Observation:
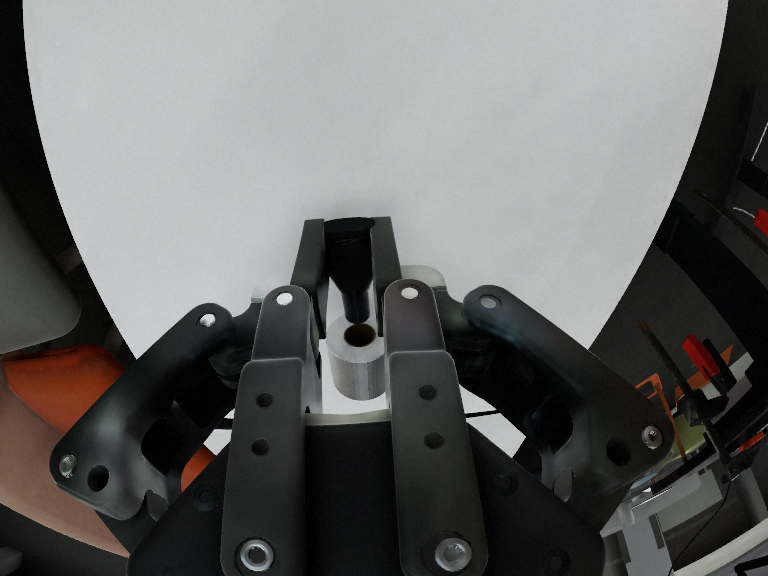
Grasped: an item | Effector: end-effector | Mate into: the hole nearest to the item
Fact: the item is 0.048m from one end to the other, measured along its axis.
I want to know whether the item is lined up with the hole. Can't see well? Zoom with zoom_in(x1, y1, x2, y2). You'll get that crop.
zoom_in(290, 200, 430, 340)
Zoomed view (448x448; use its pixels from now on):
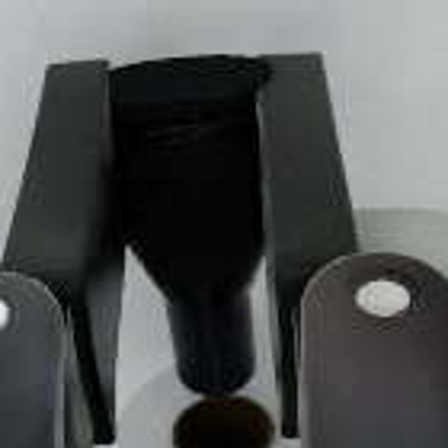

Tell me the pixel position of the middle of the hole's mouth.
[222, 431]

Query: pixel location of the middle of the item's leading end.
[216, 366]

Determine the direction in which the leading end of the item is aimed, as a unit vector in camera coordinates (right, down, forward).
[0.02, 0.68, 0.73]

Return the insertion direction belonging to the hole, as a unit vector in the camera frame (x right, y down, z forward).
[-0.01, 0.76, 0.65]

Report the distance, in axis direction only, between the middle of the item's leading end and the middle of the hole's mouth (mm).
10.2 mm

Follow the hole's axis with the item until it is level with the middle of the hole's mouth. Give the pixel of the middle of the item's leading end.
[219, 418]

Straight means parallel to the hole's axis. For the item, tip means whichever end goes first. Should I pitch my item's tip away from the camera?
No.

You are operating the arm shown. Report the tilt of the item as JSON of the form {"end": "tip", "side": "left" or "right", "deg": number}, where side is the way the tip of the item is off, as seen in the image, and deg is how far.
{"end": "tip", "side": "right", "deg": 2}

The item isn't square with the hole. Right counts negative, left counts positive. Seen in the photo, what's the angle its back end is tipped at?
2°

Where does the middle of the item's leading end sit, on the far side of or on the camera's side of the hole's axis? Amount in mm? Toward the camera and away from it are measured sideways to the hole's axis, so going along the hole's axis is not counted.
far side, 2.5 mm

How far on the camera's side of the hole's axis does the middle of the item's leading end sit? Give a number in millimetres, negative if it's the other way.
-2.5

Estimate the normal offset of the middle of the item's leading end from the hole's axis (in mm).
2.6 mm
